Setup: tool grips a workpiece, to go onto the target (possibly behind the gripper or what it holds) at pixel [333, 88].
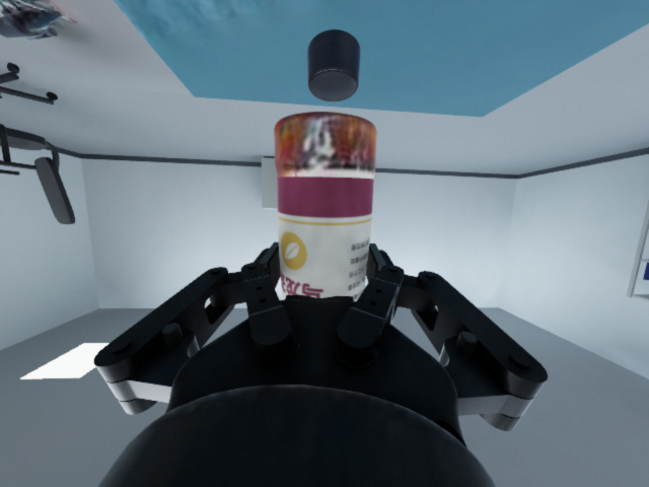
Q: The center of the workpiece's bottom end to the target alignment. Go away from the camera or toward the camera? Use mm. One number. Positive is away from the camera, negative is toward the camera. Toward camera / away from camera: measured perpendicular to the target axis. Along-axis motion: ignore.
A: -2
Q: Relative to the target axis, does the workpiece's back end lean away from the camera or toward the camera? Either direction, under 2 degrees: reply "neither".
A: Away
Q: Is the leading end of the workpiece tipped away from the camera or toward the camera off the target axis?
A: Toward
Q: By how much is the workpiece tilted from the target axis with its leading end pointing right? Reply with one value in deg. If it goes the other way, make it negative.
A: -1
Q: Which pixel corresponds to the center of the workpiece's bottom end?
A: [325, 125]
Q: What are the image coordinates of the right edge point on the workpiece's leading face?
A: [373, 126]
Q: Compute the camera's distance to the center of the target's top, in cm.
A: 15.0 cm
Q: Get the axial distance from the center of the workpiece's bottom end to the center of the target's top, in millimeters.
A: 20 mm
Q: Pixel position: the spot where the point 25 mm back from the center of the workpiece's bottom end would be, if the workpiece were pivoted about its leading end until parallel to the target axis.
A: [324, 167]
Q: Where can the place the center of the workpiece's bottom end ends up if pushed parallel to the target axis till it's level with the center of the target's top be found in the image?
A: [326, 90]
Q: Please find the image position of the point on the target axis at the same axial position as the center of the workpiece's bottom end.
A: [331, 124]
